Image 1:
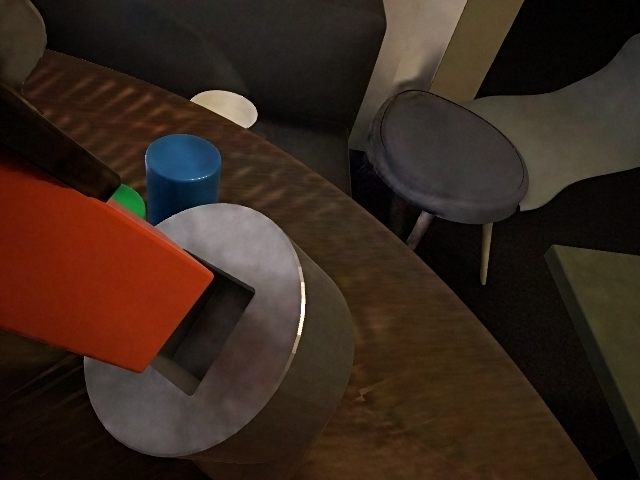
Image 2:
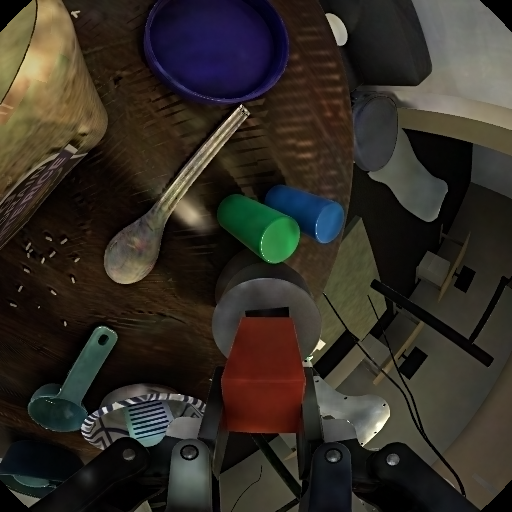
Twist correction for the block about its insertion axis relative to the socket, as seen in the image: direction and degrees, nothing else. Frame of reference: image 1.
counterclockwise 6°
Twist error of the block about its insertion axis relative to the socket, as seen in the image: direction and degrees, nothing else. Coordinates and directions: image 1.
clockwise 6°
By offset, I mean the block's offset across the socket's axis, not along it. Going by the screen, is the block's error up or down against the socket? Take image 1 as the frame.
The error is up on the screen.
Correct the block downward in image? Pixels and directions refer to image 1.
Yes
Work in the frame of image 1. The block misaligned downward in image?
No
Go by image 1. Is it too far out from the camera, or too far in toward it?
Too far out from the camera, 2.1 mm.
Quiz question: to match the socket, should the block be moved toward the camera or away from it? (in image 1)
Toward it
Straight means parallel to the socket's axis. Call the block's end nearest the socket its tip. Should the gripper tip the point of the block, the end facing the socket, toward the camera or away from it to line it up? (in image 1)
Away from it
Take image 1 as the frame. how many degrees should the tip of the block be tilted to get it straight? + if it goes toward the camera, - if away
-5°
